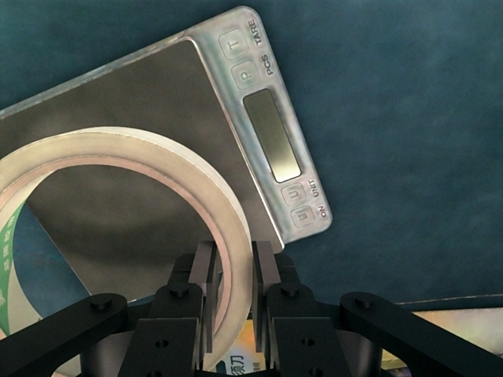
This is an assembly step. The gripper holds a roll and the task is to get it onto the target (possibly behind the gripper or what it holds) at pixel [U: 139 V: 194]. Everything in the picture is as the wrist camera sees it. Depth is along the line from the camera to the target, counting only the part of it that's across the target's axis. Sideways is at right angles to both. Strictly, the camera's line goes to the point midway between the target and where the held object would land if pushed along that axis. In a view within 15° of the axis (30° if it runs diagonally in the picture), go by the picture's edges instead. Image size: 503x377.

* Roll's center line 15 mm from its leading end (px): (108, 274)
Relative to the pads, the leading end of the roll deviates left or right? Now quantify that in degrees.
0°
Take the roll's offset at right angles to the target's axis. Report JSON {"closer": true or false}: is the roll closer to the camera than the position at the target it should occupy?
{"closer": false}
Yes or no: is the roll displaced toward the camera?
No
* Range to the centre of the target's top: 19.0 cm
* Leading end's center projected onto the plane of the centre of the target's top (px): (141, 216)
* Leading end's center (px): (119, 257)
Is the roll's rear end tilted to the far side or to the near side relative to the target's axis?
Near side
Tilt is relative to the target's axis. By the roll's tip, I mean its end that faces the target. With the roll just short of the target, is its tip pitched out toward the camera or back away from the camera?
Back away from the camera
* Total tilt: 13°
